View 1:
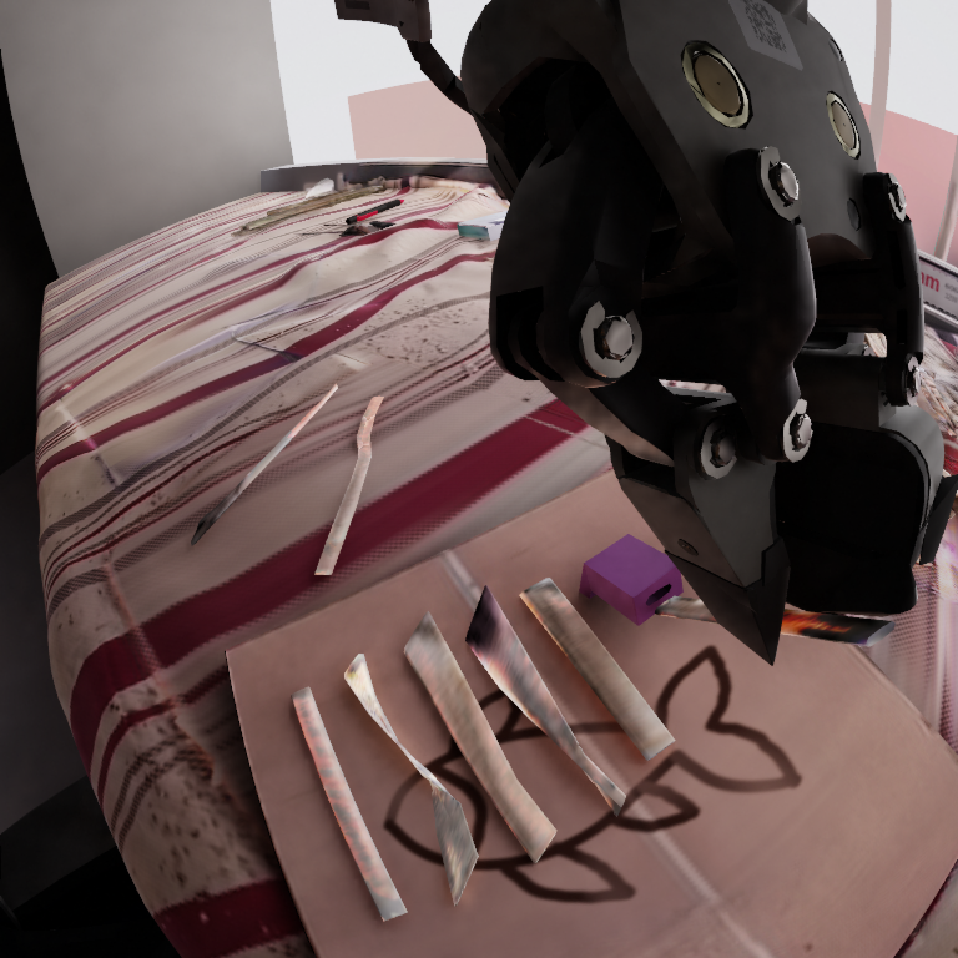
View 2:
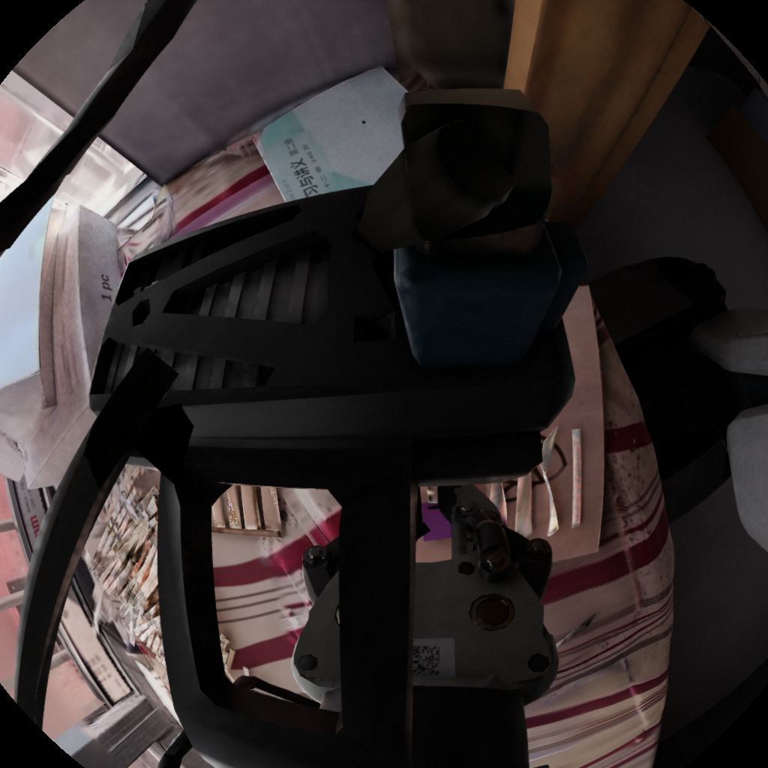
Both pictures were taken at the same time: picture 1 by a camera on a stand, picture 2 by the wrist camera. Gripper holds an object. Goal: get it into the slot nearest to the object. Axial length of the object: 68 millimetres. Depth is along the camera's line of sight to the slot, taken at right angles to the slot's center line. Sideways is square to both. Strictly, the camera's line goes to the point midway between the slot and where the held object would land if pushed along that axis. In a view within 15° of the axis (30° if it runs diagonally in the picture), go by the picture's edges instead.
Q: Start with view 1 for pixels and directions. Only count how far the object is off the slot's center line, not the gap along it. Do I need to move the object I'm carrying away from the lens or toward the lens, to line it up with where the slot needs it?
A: I need to move it toward the lens.
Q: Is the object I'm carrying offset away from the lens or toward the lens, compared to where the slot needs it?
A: It's offset away from the lens.
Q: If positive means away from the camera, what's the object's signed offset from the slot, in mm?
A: +2.2 mm
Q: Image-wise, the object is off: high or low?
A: Low
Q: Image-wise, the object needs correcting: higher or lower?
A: Higher
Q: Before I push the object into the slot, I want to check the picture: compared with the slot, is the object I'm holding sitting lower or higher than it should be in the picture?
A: lower
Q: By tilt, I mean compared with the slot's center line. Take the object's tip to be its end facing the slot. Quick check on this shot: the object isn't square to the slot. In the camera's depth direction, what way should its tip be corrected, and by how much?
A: Toward the camera, 19°
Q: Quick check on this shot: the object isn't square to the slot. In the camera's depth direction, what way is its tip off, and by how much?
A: Away from the camera, 19°
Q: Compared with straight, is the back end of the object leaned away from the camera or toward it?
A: Toward the camera
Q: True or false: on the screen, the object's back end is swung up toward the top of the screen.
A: True
